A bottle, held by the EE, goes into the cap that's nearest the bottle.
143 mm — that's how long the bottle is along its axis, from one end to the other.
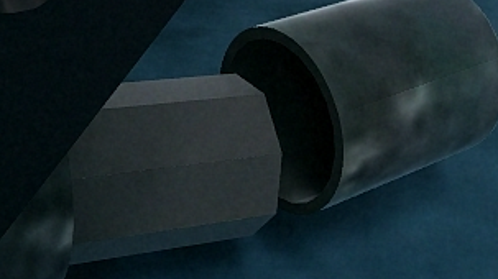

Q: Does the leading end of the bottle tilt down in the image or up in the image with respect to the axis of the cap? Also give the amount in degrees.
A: down, 11.5 degrees
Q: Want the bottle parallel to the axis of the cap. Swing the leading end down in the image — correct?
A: no
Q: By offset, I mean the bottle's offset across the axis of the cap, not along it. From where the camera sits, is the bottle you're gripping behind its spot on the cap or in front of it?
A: Behind
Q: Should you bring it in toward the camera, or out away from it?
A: In toward the camera
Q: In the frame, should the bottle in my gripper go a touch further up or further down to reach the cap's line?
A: up
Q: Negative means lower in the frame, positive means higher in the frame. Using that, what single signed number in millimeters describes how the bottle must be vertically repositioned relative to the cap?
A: +3 mm
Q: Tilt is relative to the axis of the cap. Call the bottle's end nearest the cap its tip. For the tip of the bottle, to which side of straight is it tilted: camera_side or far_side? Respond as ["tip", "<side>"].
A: ["tip", "camera_side"]
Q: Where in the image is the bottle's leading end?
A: x=244, y=154
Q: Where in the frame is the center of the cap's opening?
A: x=277, y=121
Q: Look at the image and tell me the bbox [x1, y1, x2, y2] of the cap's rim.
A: [226, 38, 334, 203]
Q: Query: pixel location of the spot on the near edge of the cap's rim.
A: x=326, y=103
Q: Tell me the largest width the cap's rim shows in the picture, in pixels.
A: 170 px
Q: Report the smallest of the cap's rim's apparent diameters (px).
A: 98 px
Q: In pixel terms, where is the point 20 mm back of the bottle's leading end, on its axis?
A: x=105, y=171
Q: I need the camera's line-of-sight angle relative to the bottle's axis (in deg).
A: 64.5 degrees
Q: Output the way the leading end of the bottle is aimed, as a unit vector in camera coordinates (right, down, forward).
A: [0.86, -0.08, 0.50]
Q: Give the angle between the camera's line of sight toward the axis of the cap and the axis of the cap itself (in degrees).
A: 55.0 degrees
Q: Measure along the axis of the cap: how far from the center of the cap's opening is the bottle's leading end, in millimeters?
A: 6 mm
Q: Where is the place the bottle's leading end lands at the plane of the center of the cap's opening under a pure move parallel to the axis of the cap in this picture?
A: x=275, y=143
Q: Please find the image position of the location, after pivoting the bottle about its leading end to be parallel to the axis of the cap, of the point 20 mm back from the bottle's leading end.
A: x=120, y=199
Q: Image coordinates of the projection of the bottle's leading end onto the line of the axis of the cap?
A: x=246, y=132
